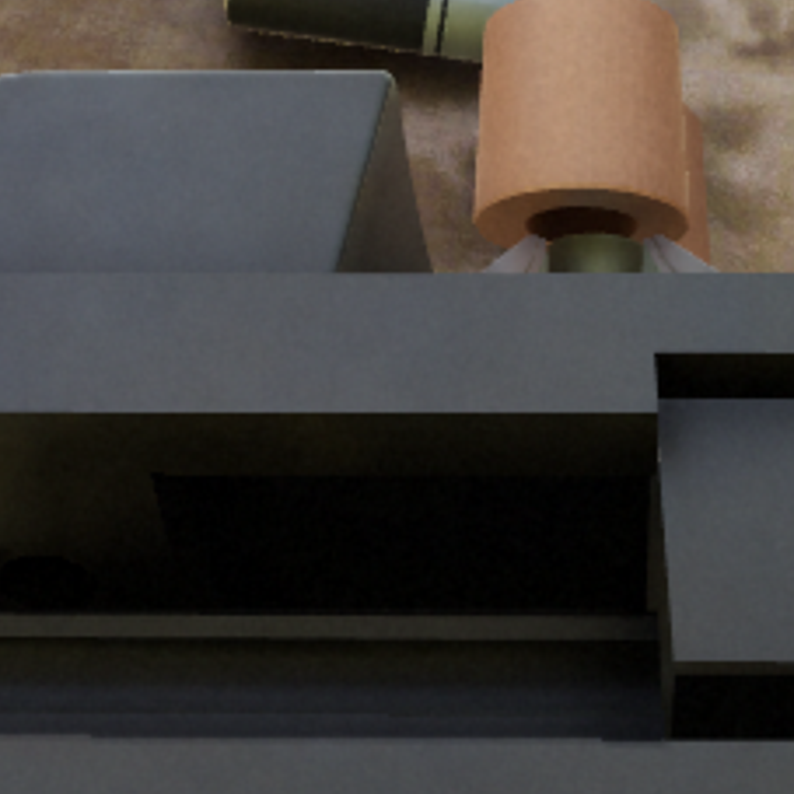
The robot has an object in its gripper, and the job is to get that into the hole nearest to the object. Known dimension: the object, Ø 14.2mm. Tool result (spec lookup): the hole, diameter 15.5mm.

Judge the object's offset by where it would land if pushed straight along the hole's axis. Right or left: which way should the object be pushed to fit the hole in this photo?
It should be pushed to the left.
